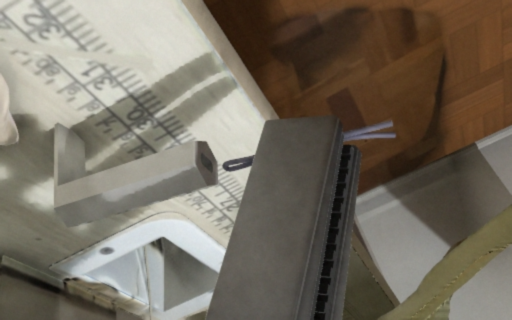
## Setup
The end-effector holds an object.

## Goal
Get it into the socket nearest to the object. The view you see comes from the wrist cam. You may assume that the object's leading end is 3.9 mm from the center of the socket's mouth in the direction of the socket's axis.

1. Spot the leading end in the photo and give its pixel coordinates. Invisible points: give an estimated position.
[223, 168]
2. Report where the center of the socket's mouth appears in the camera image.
[206, 163]
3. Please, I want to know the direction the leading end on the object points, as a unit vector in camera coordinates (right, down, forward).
[-0.88, 0.22, 0.43]
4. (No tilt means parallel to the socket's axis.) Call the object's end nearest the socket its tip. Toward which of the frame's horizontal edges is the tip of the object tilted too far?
Toward the top edge
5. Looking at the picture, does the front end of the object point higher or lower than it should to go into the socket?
higher
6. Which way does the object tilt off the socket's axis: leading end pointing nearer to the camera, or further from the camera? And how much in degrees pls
Further, 7°
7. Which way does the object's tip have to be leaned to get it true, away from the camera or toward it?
Toward
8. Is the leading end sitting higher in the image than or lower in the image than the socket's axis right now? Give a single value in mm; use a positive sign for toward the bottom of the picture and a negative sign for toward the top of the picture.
+2.9
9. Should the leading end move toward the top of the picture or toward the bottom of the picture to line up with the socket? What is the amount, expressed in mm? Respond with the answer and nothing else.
Up, 2.9 mm
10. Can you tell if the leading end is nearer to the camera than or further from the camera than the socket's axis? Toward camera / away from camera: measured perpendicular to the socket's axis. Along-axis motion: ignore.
Further
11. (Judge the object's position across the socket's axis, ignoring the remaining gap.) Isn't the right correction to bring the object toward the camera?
Yes
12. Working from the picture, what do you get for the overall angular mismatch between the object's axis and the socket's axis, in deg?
8°
